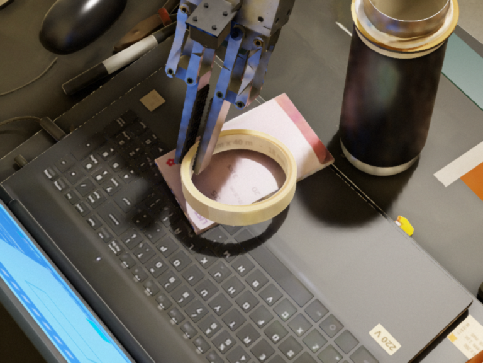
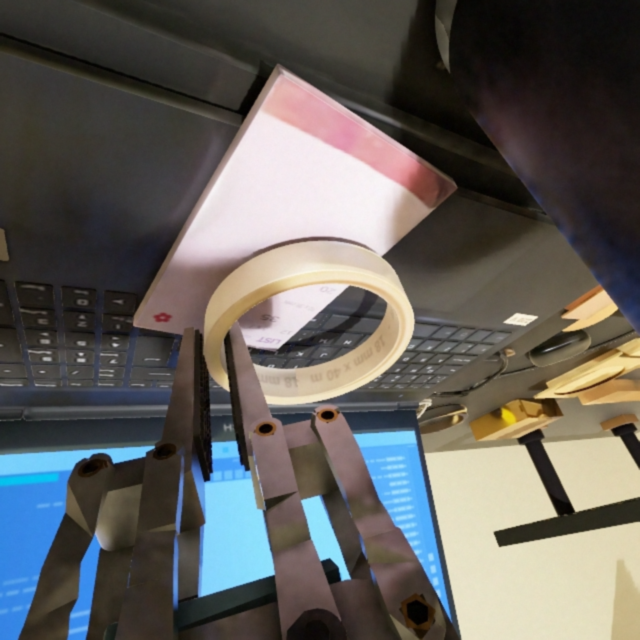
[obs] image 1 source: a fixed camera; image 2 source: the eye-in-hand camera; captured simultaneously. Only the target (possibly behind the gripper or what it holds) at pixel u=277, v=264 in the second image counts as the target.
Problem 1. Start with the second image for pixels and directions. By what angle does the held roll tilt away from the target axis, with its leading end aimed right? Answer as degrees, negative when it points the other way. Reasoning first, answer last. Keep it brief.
Leading end at (305, 319)
10 mm back along its center line: (308, 334)
If it were straight, that would be at (309, 336)
The difference has a component of 0.4 px left
At about 2.08 px/mm, that's 0.4 / 2.08 = 0.2 mm
Its tail end leans asin(0.2 / 10) = 1° that way, so its leading end points right
Final answer: +1
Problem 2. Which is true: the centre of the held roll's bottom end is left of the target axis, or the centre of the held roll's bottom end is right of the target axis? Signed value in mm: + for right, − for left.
+7.8
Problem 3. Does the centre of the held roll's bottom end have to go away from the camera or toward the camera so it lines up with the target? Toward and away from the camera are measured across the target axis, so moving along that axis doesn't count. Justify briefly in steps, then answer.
The second image: leading end at (305, 319), target at (277, 264)
The first image: leading end at (238, 182), target at (242, 159)
Let g be the gap along the axis, d the offset away from the second image's camera, and s the offset to the right in the second image
s ≈ 7.8 mm
In the second image it looks 28.7 mm out along the axis: 0.76 g + 0.65 d - 0.02 s = 28.7
In the first image it looks -19.8 mm out along the axis: 0.5 g - 0.78 d - 0.37 s = -19.8
Solving: g = 12.5 mm, d = 29.7 mm
Final answer: Toward
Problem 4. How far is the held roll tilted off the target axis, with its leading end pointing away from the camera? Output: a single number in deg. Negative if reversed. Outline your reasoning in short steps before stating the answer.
Leading end at (305, 319)
10 mm back along its center line: (308, 334)
If it were straight, that would be at (309, 336)
The difference has a component of 1.9 px toward the camera
At about 1.02 px/mm, that's 1.9 / 1.02 = 1.9 mm
Its tail end leans asin(1.9 / 10) = 11° that way, so its leading end points away from the camera
Final answer: +11
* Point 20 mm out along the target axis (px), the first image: (241, 148)
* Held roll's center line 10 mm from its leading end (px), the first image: (238, 175)
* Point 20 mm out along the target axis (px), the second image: (284, 300)
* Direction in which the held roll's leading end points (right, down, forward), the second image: [-0.16, -0.72, 0.67]
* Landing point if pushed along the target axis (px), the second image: (301, 298)
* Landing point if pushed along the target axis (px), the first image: (239, 189)
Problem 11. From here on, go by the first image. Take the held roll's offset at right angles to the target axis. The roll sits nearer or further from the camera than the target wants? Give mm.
Nearer, 30.1 mm.
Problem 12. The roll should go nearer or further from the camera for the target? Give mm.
Further, 30.1 mm.
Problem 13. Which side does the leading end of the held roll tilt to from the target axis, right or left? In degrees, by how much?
Left, 4°
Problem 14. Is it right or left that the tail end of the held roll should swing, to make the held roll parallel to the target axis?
Left
